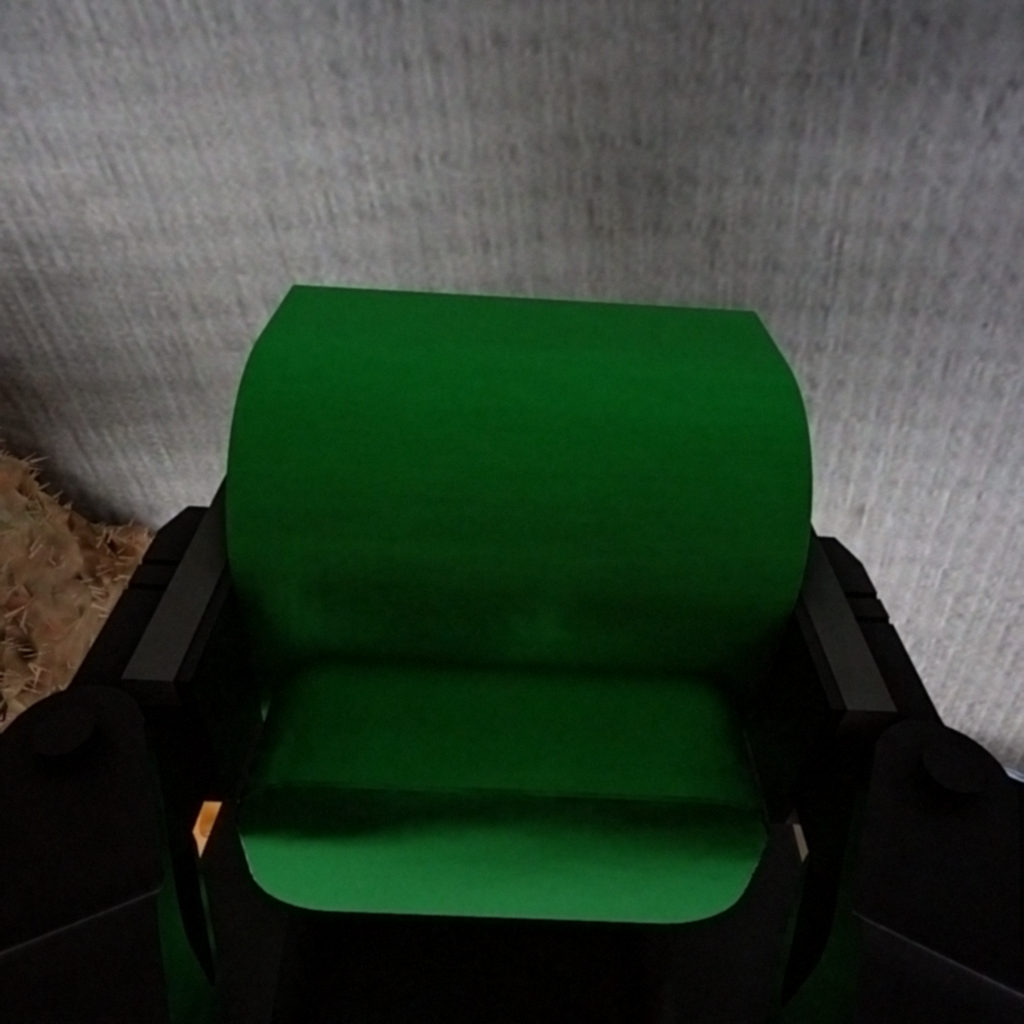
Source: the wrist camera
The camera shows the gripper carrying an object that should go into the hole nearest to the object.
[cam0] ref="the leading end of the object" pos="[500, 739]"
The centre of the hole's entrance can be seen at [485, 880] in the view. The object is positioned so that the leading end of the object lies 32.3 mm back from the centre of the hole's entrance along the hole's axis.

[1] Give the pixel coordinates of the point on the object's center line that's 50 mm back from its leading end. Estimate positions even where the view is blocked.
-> [521, 468]
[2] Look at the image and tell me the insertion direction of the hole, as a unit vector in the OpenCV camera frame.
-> [-0.06, 0.79, 0.61]
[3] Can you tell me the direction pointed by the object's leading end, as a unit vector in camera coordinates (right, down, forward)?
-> [-0.06, 0.80, 0.60]
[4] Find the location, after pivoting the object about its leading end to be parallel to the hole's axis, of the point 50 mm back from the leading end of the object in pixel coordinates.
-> [522, 470]
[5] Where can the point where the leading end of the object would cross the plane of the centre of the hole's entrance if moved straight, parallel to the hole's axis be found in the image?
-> [492, 848]
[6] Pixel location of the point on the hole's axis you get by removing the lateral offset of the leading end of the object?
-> [492, 771]
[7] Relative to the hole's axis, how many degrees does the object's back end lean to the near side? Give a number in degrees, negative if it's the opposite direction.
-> -1
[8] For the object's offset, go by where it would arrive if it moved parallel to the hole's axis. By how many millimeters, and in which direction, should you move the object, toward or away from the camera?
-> 5.7 mm toward the camera
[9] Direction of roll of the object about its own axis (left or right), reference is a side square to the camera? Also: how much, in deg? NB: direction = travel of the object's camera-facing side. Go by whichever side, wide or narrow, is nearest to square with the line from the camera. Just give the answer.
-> right, 2°
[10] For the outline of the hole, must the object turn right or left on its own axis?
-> left
